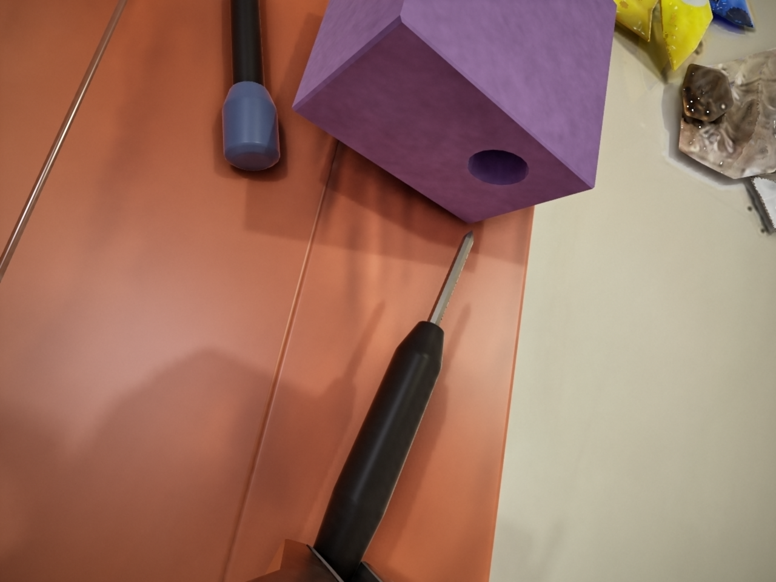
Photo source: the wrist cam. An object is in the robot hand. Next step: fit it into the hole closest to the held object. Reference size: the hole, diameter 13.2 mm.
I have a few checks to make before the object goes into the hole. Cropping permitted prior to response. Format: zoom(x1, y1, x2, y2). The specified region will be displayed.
zoom(340, 110, 690, 460)
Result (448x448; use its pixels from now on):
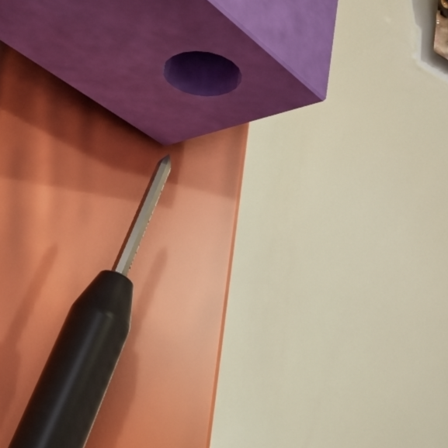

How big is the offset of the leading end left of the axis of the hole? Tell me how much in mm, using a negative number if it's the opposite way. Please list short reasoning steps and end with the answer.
Leading end at (169,153), hole at (201,74)
Gap along the axis ≈ 16.0 mm
Pushed straight in, it lands at (186,67)
Its miss has a component of 16.1 px left
Scale that way ≈ 6.05 px/mm
Offset = 16.1 / 6.05 = 2.7 mm
So: +2.7

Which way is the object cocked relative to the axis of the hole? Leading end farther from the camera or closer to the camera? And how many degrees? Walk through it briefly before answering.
If it were straight, the object would be seen about 64° from end-on
It's seen about 61° from end-on
Its rear end leans 64 - 61 = 3° closer to the camera, so its leading end points farther from the camera
So: 3 degrees farther

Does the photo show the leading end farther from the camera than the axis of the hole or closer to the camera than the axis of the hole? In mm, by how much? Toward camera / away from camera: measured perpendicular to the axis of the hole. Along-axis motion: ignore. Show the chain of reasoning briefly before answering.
Leading end at (169,153), hole at (201,74)
Gap along the axis ≈ 16.0 mm
Pushed straight in, it lands at (186,67)
Its miss has a component of 4.6 px closer to the camera
Scale that way ≈ 3.41 px/mm
Offset = 4.6 / 3.41 = 1.3 mm
So: 1.3 mm closer

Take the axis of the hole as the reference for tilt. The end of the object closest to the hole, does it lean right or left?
It leans right.

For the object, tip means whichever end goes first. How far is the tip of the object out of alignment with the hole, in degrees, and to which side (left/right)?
10 degrees, right

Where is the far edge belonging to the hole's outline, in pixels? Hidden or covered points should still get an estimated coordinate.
(197,95)

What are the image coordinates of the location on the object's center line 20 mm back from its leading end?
(123,263)

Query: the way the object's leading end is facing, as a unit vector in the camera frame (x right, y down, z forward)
[0.40, -0.86, 0.32]

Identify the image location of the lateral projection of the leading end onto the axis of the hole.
(185,160)

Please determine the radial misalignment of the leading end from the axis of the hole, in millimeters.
3.0
